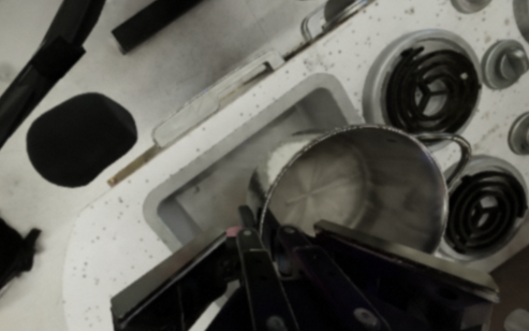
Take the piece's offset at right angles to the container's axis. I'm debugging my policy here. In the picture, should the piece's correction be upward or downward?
Downward

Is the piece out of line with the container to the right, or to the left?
right

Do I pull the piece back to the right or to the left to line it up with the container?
left

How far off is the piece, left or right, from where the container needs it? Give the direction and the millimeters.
9 mm right
